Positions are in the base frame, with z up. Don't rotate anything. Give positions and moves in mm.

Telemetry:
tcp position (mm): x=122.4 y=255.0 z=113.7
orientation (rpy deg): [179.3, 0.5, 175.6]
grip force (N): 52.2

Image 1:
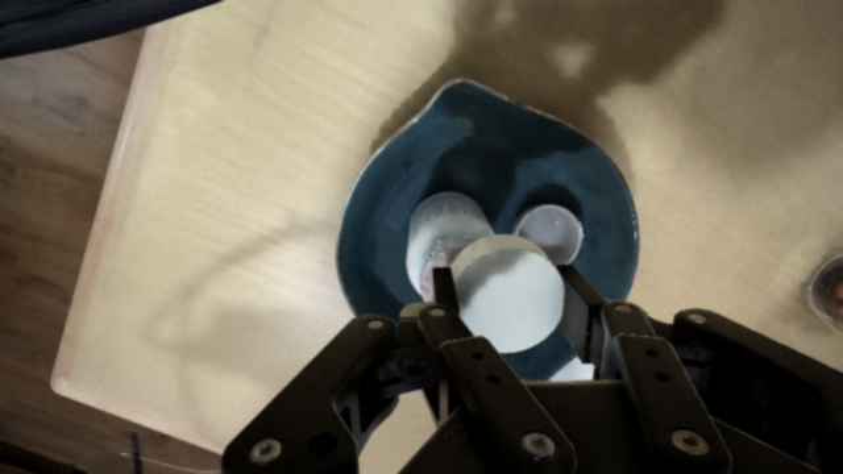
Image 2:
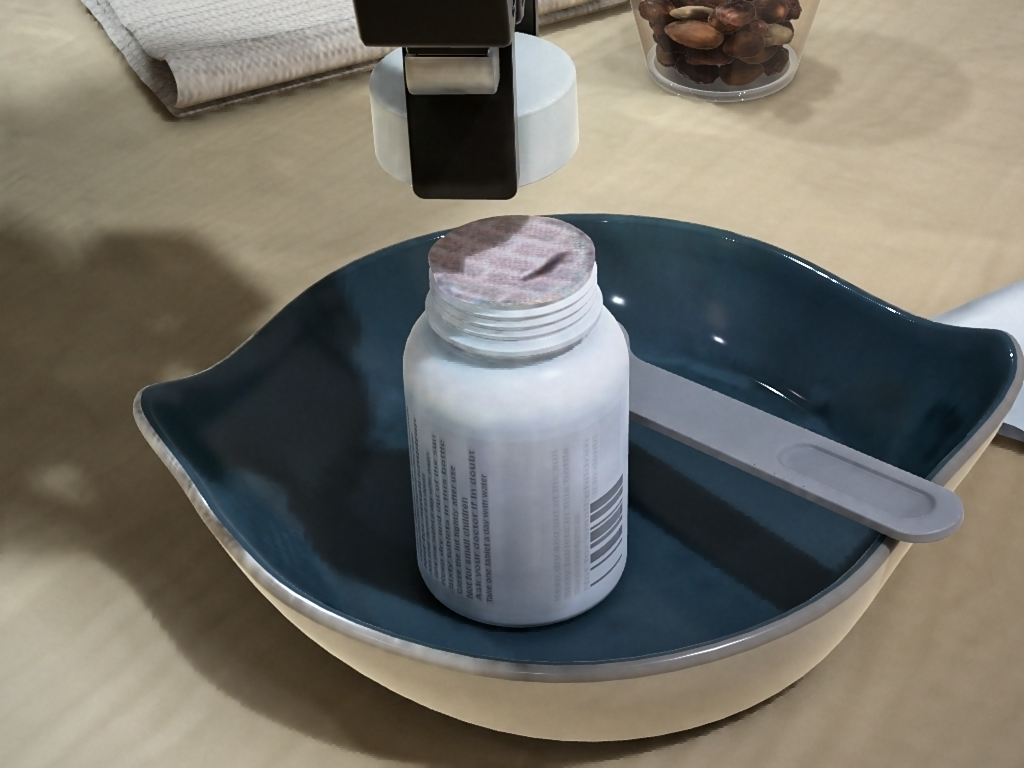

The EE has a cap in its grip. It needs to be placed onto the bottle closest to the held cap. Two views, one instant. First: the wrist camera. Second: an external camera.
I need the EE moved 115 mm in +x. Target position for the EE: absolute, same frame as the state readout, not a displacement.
x=237.4 y=255.0 z=113.7
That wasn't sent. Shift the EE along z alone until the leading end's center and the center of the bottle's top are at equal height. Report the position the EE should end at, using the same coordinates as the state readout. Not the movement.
x=122.4 y=255.0 z=94.6
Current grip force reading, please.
52.2 N
